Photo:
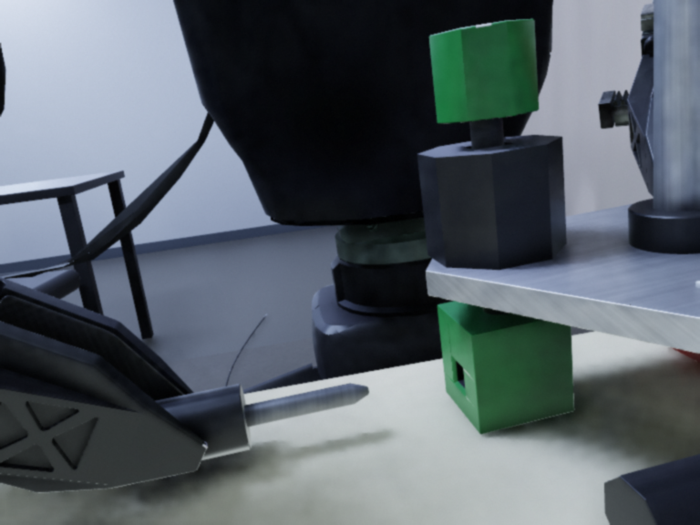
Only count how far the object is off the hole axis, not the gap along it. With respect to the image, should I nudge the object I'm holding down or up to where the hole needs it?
down
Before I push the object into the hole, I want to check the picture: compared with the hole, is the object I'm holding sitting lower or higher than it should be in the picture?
higher
